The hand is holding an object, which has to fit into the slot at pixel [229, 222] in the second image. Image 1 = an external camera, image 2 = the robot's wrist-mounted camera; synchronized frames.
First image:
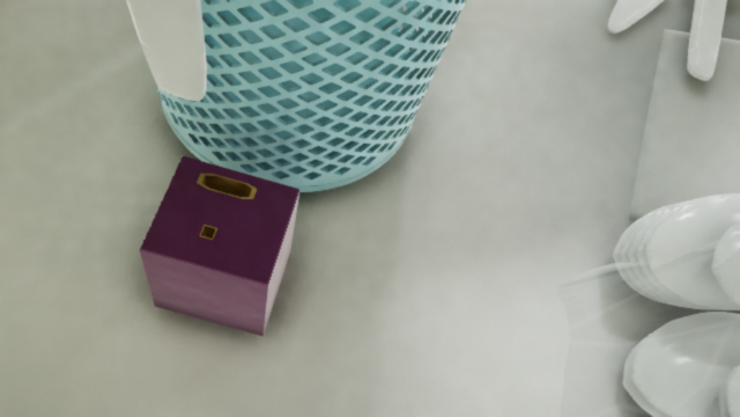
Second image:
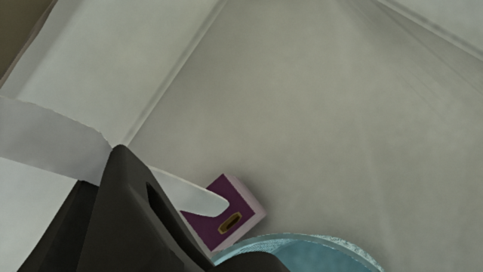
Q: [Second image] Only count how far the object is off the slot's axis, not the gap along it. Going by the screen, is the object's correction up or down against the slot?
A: The correction is down on the screen.
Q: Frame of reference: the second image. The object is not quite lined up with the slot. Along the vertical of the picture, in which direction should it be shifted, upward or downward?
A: Downward
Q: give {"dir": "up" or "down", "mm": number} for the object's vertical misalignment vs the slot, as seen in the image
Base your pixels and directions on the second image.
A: {"dir": "up", "mm": 6.3}
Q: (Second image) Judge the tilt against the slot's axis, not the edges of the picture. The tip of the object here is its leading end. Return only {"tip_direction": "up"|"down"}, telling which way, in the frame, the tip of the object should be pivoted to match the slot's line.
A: {"tip_direction": "up"}
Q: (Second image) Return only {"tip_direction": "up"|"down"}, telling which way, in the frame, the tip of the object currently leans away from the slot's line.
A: {"tip_direction": "down"}
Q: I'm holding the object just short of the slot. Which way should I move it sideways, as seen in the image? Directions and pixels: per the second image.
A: Left.
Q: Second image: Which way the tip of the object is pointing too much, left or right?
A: It points too much to the right.
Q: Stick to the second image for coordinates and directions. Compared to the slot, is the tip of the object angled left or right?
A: Right.
